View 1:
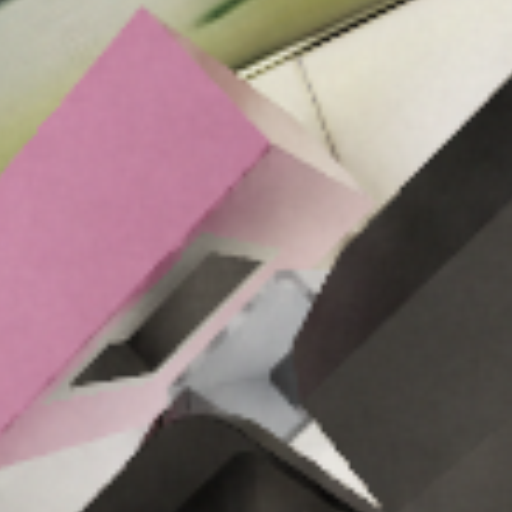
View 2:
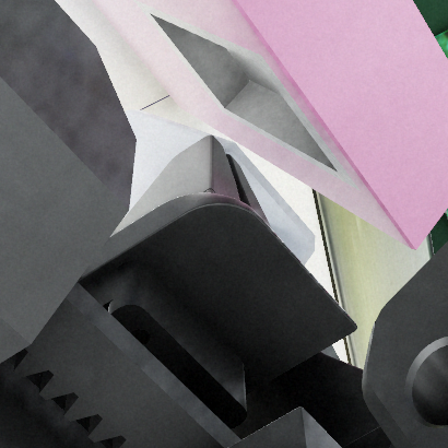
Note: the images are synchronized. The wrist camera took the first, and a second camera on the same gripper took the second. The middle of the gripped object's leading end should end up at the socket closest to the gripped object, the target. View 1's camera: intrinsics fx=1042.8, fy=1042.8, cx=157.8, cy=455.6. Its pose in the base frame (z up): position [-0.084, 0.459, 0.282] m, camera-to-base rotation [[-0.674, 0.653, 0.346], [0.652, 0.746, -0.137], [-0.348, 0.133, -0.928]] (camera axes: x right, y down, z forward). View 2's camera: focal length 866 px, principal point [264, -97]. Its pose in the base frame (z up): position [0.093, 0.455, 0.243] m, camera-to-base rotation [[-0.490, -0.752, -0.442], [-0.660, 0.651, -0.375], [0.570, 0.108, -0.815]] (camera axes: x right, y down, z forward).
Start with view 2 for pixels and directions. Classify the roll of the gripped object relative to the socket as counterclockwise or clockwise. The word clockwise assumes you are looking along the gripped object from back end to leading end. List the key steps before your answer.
Across its leading end, its midline runs from [178, 120] to [261, 213]
Matched to the socket, that would run from [183, 121] to [255, 210]
So it's rolled about 7° counterclockwise
Answer: Counterclockwise

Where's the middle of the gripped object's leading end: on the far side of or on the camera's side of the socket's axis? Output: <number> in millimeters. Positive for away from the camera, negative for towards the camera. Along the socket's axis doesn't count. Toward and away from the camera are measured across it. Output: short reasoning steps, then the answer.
View 2: leading end at [221, 168], socket at [238, 88]
View 1: leading end at [270, 325], socket at [172, 320]
Let g be the gap along the axis, d the offset away from view 2's camera, and s the offset to the right in view 2
s ≈ 9.6 mm
In view 2 it looks 16.6 mm out along the axis: 0.98 g + 0.21 d = 16.6
In view 1 it looks 14.1 mm across the axis (right is positive): 0.79 d + 0.61 s = 14.1
Solving: g = 14.7 mm, d = 10.4 mm
Answer: 10.4

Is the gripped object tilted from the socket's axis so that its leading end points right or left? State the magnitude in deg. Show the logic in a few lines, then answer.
Leading end at [221, 168]
10 mm back along its center line: [194, 201]
If it were straight, that would be at [192, 200]
The difference has a component of 1.9 px right
At about 4.27 px/mm, that's 1.9 / 4.27 = 0.4 mm
Its back end leans asin(0.4 / 10) = 2° that way, so its leading end points left
Answer: 2° left

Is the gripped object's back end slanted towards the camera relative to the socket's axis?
Yes
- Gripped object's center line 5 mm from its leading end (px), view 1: [286, 343]
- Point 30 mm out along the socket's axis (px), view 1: [268, 426]
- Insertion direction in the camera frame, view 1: [-0.65, -0.75, 0.14]
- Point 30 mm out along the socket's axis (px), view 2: [149, 185]
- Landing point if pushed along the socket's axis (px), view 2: [261, 122]
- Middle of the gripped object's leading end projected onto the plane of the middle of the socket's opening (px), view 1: [222, 272]
